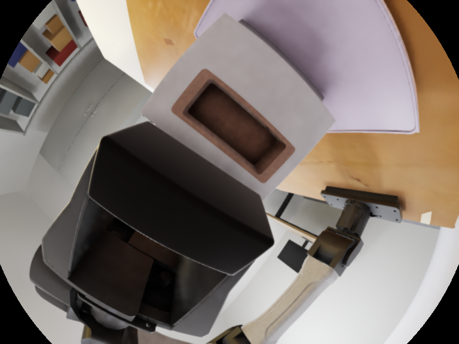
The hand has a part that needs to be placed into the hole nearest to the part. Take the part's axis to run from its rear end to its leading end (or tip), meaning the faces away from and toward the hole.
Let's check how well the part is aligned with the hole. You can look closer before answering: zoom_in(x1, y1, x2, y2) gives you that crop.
zoom_in(100, 0, 370, 270)
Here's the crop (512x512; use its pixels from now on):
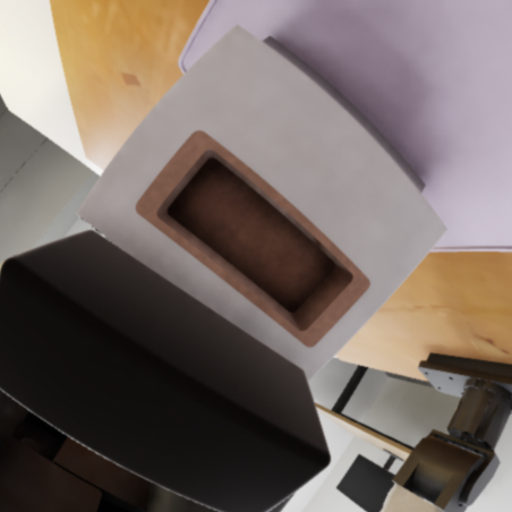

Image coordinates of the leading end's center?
(175, 339)

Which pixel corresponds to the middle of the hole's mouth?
(260, 244)

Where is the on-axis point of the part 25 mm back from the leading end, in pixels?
(140, 424)

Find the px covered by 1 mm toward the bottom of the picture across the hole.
3.8

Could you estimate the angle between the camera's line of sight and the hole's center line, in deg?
10°

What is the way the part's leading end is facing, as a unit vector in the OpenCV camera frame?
[-0.01, -0.40, 0.92]

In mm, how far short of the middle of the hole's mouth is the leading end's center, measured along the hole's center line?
Hard to tell from nearly end-on: roughly 20 to 31 mm. A side view would help.

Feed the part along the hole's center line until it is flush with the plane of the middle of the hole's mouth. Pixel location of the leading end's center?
(189, 298)

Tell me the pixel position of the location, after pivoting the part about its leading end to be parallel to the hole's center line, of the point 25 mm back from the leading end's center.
(149, 421)

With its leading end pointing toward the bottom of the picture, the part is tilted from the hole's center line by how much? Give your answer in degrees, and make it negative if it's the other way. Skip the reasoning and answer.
-1

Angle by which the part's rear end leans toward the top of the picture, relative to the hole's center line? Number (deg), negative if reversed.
-1

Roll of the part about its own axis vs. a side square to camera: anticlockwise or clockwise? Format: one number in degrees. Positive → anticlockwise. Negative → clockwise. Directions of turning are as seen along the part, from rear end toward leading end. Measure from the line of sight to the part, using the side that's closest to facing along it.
-10

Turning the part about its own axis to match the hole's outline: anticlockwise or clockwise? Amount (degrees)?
clockwise, 4°

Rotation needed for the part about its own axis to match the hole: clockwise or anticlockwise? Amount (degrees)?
clockwise, 4°

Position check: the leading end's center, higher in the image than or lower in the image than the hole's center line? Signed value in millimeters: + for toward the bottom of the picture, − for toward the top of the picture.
+14

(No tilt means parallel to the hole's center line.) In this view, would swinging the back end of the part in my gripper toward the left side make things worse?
Yes
